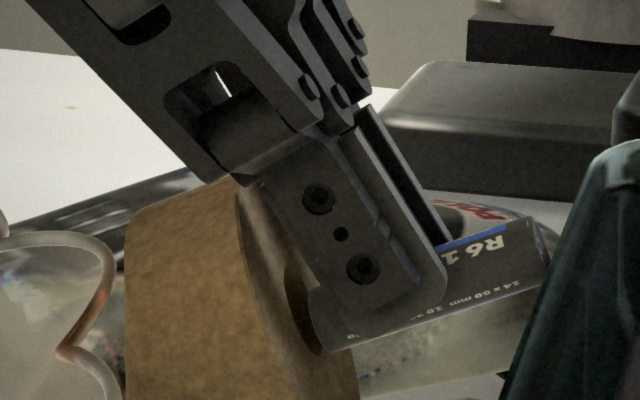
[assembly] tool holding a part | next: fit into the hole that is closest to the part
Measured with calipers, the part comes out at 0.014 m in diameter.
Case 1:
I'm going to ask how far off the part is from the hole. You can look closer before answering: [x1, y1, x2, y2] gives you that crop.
[210, 50, 560, 400]
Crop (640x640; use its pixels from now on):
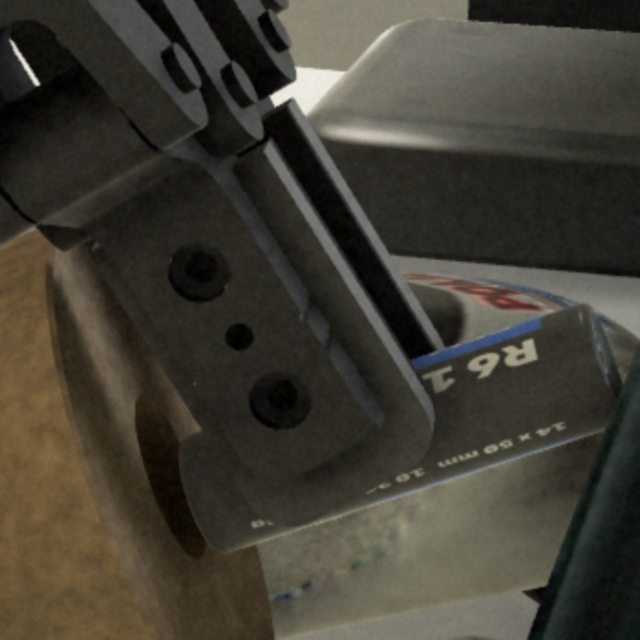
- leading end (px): (193, 498)
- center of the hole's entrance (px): (170, 476)
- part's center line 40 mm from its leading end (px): (528, 387)
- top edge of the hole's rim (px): (141, 394)
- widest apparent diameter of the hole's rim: 174 px
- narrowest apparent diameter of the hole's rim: 43 px
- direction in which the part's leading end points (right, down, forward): [-0.92, 0.32, 0.23]
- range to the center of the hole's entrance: 32.9 cm
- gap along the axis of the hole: 2 mm
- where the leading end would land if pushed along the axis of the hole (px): (176, 504)
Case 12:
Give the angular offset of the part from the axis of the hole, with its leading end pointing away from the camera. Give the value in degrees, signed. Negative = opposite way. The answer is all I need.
1
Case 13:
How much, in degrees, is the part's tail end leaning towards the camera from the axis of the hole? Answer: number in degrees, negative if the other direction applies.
1
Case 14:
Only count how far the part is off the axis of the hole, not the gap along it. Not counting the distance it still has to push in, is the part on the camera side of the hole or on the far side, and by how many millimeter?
On the camera side, 2 mm.
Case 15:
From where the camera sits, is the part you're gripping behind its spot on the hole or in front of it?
In front
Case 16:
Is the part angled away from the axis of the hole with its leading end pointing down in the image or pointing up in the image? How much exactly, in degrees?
up, 1°
